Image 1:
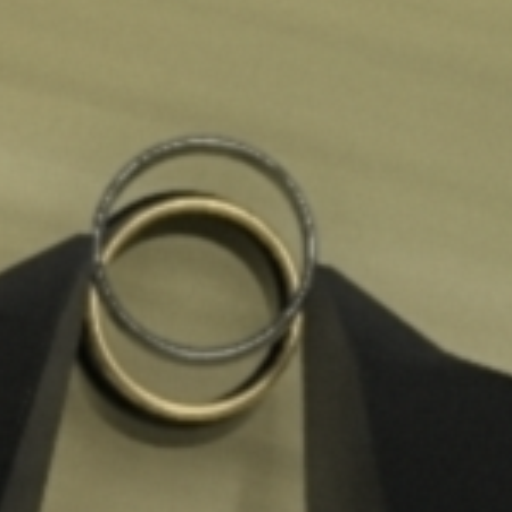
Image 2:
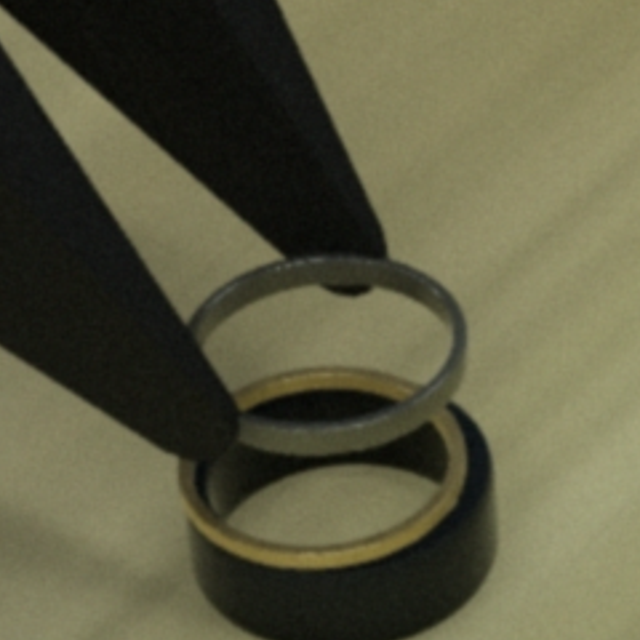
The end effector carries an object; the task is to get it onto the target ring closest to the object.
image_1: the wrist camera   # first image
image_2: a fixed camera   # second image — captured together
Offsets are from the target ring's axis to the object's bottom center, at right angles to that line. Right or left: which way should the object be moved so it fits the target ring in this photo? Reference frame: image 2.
left
